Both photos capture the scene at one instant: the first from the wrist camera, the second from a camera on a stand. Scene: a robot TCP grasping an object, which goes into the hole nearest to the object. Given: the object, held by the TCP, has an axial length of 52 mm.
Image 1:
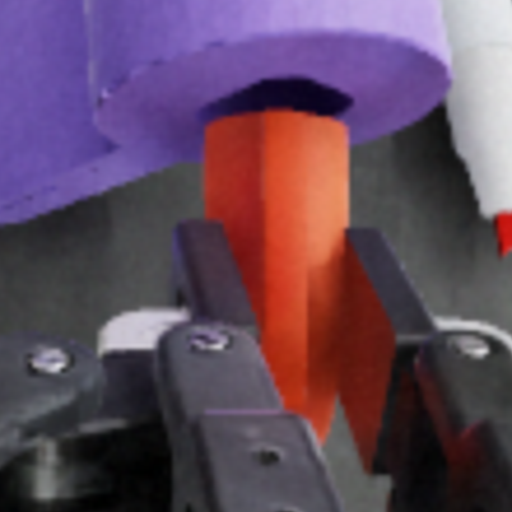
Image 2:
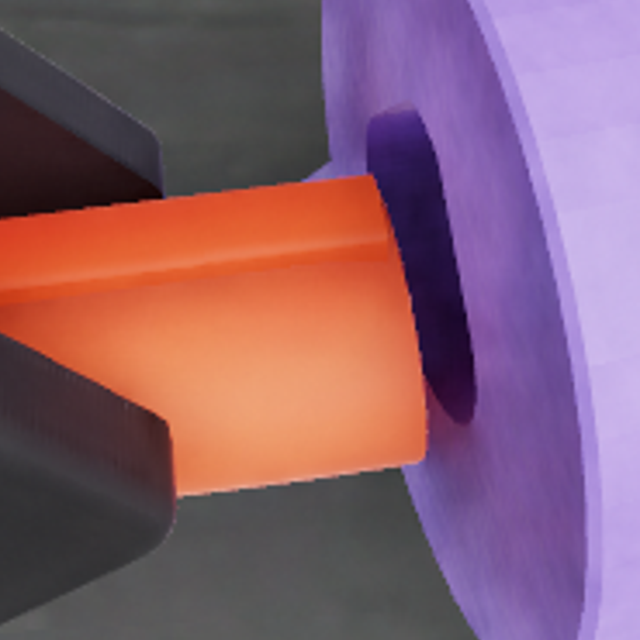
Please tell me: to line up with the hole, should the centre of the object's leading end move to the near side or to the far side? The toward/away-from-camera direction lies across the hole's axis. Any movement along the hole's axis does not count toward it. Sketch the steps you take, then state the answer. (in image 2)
Image 2: leading end at [394, 301], hole at [414, 249]
Image 1: leading end at [276, 126], hole at [274, 107]
Let g be the gap along the axis, d the offset away from image 2's camera, and s the offset downward in image 2
s ≈ 3.3 mm
In image 2 it looks 2.3 mm out along the axis: 0.97 g + 0.24 d = 2.3
In image 1 it looks -0.2 mm across the axis (right is positive): -0.72 d + 0.69 s = -0.2
Solving: g = 1.5 mm, d = 3.4 mm
So: near side
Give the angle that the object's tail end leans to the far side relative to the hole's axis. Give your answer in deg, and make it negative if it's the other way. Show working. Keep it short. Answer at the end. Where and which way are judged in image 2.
If it were straight, the object would be seen about 78° from end-on
It's seen about 82° from end-on
Its tail end leans 82 - 78 = 4° to the far side, so its leading end points to the near side
So: 4
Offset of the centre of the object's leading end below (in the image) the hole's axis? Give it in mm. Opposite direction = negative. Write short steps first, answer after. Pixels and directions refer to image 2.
Leading end at [394, 301], hole at [414, 249]
Gap along the axis ≈ 1.5 mm
Pushed straight in, it lands at [413, 297]
Its miss has a component of 47.0 px toward the bottom of the picture
Scale that way ≈ 14.05 px/mm
Offset = 47.0 / 14.05 = 3.3 mm
So: 3.3
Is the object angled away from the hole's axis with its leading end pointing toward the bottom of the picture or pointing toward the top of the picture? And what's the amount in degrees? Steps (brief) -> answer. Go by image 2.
Leading end at [394, 301]
20 mm back along its center line: [125, 338]
If it were straight, that would be at [126, 358]
The difference has a component of 19.4 px toward the top of the picture
At about 14.54 px/mm, that's 19.4 / 14.54 = 1.3 mm
Its tail end leans asin(1.3 / 20) = 4° that way, so its leading end points toward the bottom of the picture
So: down, 4 degrees
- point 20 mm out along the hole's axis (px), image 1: [289, 233]
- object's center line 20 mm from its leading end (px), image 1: [277, 250]
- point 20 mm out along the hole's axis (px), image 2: [140, 304]
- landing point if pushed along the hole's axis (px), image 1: [275, 117]
